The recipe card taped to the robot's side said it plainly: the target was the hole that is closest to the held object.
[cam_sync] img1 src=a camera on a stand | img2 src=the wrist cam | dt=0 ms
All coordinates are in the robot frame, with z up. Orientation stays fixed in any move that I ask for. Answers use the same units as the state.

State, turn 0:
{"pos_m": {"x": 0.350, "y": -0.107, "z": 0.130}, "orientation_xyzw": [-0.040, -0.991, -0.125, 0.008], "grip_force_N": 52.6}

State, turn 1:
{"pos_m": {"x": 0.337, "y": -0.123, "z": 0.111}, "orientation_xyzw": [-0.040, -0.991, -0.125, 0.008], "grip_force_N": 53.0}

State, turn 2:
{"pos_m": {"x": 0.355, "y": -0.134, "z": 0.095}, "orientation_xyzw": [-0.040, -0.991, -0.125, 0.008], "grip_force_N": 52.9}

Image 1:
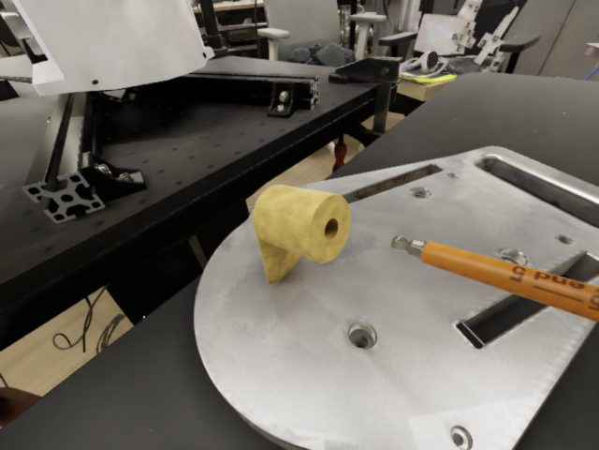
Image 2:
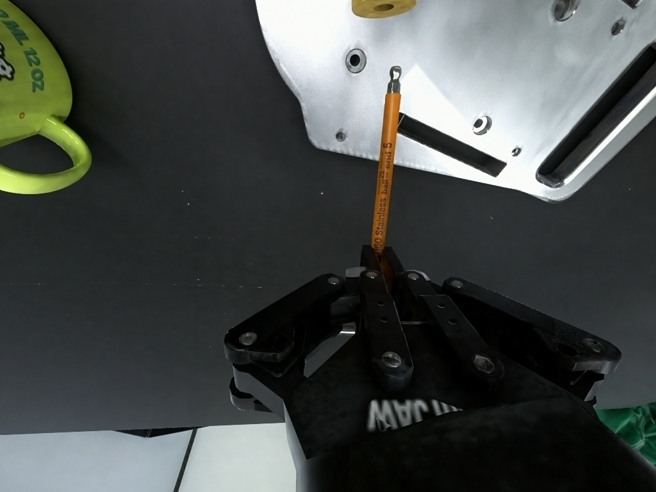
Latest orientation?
[-0.040, -0.991, -0.125, 0.008]

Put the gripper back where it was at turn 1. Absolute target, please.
{"x": 0.337, "y": -0.123, "z": 0.111}
